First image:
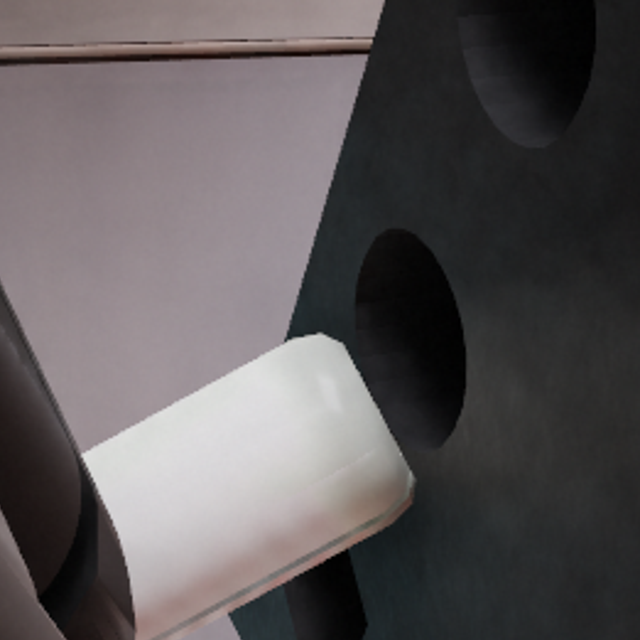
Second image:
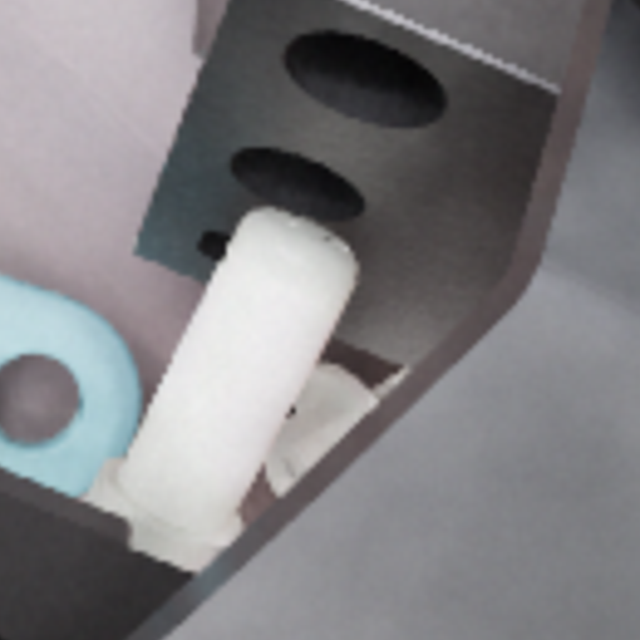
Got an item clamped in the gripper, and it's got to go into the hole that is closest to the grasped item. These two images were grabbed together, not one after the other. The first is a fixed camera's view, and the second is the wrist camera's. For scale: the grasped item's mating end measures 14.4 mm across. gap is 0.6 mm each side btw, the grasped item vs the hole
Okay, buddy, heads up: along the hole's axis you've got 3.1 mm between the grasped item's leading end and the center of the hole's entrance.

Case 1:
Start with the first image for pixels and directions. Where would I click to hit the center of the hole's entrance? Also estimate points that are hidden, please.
(408, 341)
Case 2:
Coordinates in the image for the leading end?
(379, 412)
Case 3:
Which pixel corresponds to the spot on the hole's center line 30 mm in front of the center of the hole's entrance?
(8, 405)
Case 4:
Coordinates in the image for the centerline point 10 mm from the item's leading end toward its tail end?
(255, 479)
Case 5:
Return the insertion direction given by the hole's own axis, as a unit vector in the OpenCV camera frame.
[0.84, -0.24, 0.49]
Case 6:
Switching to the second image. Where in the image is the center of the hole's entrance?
(296, 185)
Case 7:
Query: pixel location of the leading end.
(308, 230)
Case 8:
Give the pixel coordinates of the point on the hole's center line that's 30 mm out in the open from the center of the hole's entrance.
(198, 437)
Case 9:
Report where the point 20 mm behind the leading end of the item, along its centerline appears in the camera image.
(231, 385)
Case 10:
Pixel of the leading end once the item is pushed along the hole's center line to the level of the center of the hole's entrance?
(317, 206)
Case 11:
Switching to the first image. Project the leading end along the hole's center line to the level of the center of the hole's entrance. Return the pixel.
(417, 405)
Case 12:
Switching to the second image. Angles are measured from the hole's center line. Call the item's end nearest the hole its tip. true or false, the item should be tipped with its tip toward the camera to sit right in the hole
false
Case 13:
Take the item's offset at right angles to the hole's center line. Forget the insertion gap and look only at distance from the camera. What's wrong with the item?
Too far from the camera.
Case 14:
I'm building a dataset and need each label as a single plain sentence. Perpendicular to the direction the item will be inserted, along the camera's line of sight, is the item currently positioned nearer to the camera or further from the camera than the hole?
It is positioned further from the camera.
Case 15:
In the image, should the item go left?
Yes
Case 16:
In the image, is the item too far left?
No
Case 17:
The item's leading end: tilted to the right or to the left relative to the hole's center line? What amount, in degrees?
5 deg right
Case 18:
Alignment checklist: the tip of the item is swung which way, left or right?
right
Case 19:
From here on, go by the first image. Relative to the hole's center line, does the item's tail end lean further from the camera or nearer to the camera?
further
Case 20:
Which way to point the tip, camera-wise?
Away from the camera.
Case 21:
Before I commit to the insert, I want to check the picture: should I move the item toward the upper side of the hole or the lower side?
Move it toward the upper side in the picture.
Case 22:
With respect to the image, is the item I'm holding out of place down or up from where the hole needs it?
down
